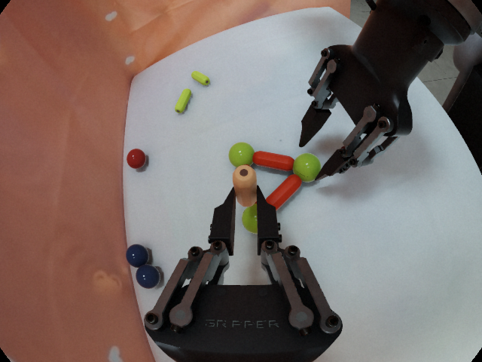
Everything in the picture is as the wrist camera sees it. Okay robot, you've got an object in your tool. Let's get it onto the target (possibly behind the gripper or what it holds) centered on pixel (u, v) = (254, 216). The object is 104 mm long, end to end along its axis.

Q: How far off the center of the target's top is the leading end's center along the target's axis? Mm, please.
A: Unclear from this far: roughly 0 to 14 mm. A closer look would settle it.
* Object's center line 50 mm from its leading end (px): (245, 189)
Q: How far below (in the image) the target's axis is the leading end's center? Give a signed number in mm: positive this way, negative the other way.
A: -6.2
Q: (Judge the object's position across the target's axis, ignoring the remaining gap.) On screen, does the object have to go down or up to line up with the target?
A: Down
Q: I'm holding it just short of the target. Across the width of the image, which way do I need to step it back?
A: To the right.
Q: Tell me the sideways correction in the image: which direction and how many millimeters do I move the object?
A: Right, 5.4 mm
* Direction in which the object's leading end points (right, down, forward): [0.08, 0.47, 0.88]
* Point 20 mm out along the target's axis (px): (250, 212)
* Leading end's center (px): (248, 209)
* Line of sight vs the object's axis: 20 degrees
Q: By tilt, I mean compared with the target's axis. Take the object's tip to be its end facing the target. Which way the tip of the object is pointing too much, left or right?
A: It points too much to the left.
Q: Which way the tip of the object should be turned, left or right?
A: It should be turned to the right.
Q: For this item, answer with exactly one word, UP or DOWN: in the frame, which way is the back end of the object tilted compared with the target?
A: UP
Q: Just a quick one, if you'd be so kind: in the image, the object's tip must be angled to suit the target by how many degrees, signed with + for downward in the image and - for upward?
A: -8°
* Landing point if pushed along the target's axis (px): (249, 210)
